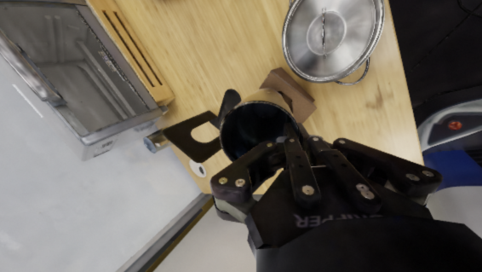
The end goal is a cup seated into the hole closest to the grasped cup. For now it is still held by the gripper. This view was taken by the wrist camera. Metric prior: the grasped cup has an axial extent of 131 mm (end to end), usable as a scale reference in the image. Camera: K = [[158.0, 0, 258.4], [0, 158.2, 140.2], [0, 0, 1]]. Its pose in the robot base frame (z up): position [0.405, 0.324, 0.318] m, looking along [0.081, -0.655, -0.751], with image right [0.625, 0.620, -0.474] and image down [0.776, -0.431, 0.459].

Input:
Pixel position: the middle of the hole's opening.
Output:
(275, 109)
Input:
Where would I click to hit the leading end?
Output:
(267, 103)
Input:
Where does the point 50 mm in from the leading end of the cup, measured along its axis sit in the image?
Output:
(264, 113)
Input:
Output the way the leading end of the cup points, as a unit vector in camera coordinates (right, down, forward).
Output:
[0.10, -0.48, 0.87]
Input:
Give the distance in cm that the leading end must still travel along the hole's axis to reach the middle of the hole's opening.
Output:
Unclear at this size: about 0.00 to 1.60 cm. A closer look would settle it.
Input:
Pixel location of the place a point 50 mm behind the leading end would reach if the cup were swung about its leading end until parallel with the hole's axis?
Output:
(265, 113)
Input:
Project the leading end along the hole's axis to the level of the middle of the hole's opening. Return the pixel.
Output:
(267, 103)
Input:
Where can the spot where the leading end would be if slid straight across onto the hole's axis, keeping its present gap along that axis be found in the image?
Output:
(275, 109)
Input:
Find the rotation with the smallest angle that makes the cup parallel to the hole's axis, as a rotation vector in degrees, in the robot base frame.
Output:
[0, 1, 0]
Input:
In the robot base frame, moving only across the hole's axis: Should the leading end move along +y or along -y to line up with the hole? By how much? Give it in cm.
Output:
+y, 0.26 cm
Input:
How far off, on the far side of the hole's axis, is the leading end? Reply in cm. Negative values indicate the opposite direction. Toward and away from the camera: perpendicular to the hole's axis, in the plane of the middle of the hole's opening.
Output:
-0.96
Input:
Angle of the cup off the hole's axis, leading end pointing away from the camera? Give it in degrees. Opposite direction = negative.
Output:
0
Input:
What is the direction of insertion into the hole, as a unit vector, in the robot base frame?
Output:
[-0.24, -0.31, -0.92]
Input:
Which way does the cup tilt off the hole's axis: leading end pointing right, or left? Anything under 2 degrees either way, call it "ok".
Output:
ok
